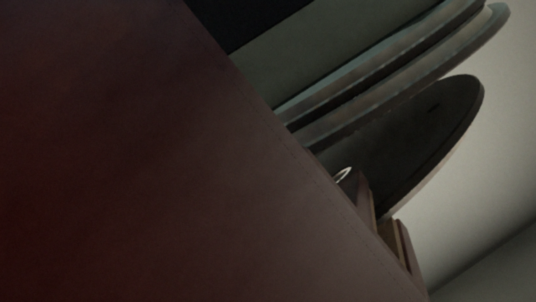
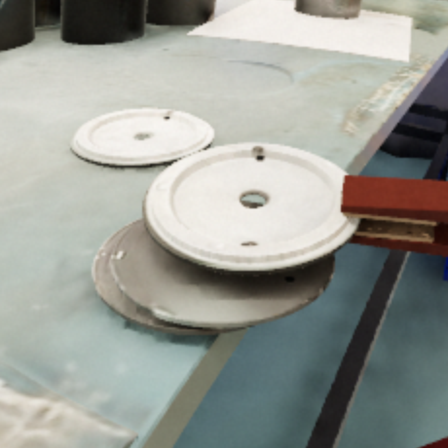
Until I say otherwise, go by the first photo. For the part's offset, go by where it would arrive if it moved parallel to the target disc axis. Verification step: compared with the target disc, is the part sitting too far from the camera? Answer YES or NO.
NO

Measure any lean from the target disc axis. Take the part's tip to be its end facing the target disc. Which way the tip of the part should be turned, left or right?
It should be turned to the right.

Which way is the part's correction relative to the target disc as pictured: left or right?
Right

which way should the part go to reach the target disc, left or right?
right
